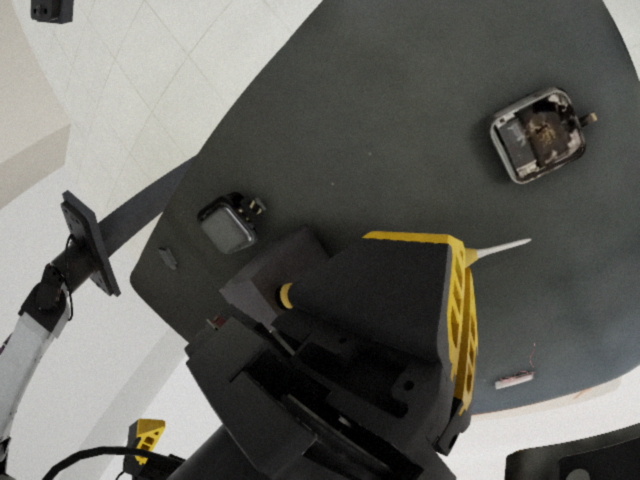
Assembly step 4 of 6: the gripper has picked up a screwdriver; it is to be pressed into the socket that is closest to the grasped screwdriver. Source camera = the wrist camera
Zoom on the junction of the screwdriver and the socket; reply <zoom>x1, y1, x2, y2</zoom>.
<zoom>240, 240, 340, 340</zoom>
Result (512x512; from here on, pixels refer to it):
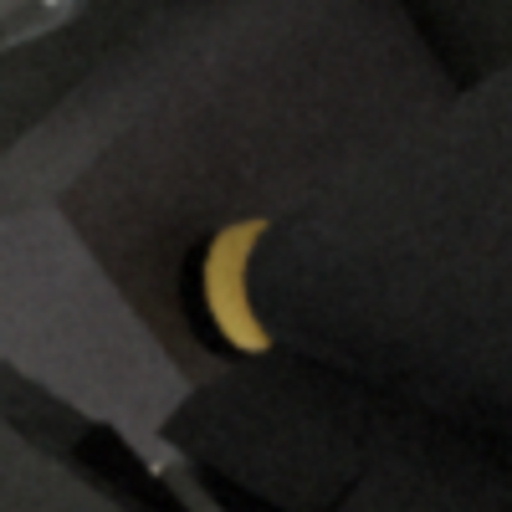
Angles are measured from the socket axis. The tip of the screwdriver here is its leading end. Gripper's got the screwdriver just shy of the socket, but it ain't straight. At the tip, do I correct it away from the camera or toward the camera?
Away
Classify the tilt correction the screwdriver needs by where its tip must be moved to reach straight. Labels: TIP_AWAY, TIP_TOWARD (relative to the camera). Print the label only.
TIP_AWAY
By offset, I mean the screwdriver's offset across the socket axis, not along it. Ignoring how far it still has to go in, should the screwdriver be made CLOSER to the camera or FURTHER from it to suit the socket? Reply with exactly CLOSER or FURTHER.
FURTHER
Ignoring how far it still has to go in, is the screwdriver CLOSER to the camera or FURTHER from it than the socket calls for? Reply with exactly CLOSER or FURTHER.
CLOSER
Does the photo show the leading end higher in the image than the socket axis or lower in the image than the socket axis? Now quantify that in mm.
0.5 mm higher
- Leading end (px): [240, 288]
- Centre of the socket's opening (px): [231, 296]
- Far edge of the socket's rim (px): [278, 283]
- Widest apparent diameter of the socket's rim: 135 px
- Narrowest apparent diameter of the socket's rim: 98 px
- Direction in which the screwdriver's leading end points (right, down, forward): [-0.83, 0.25, 0.49]
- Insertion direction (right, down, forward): [-0.74, 0.30, 0.61]
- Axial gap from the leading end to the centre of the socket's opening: 4.7 mm
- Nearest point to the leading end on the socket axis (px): [258, 288]
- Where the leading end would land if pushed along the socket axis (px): [212, 295]
